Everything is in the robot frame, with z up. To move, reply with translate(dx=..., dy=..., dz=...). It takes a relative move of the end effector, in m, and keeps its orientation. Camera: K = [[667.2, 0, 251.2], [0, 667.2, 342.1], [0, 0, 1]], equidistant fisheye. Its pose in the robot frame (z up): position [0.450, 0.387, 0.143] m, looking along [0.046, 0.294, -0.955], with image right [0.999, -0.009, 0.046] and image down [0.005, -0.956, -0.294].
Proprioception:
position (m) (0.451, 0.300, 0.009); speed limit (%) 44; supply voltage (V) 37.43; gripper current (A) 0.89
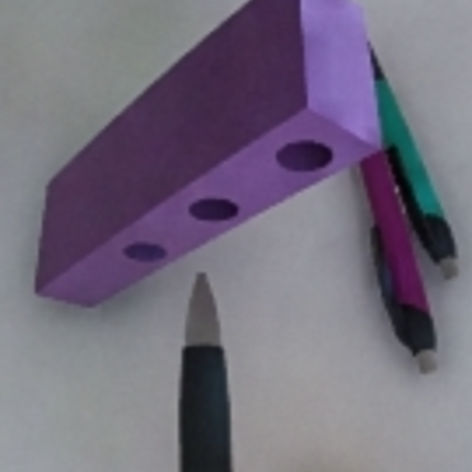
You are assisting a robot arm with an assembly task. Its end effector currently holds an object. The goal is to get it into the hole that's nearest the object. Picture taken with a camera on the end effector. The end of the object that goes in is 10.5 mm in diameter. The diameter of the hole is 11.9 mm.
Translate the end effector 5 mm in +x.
translate(dx=0.005, dy=0.000, dz=0.000)
